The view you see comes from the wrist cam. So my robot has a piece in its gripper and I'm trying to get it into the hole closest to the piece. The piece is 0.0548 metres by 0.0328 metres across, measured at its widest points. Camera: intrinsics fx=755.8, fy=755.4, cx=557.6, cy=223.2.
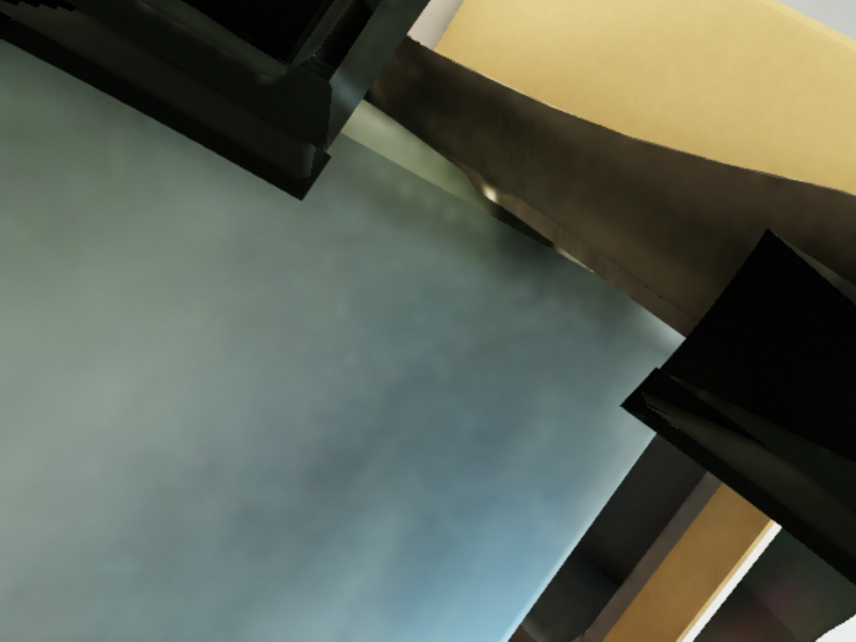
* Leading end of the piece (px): [514, 451]
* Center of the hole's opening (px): [582, 423]
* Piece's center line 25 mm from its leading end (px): [347, 411]
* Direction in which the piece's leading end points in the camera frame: [0.62, 0.37, 0.69]
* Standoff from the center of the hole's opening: 17.8 mm
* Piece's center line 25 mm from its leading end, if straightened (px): [376, 485]
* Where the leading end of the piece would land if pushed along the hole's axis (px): [578, 436]
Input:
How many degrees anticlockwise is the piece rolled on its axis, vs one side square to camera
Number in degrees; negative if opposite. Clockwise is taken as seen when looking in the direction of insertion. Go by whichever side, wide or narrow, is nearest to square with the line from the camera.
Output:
-29
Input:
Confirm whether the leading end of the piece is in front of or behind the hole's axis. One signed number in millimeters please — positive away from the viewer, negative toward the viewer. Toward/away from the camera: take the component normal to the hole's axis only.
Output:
1.1
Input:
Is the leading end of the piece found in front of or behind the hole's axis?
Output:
Behind
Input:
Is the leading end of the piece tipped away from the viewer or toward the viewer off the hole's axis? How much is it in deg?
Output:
8° toward
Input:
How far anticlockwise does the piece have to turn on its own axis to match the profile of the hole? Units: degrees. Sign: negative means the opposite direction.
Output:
-2
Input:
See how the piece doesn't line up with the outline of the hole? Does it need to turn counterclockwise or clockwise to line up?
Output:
clockwise
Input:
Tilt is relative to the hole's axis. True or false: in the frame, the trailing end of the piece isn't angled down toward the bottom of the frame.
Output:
True
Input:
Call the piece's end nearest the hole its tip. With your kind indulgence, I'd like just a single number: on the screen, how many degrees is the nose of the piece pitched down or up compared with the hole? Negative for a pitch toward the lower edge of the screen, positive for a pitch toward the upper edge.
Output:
-17°
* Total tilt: 19°
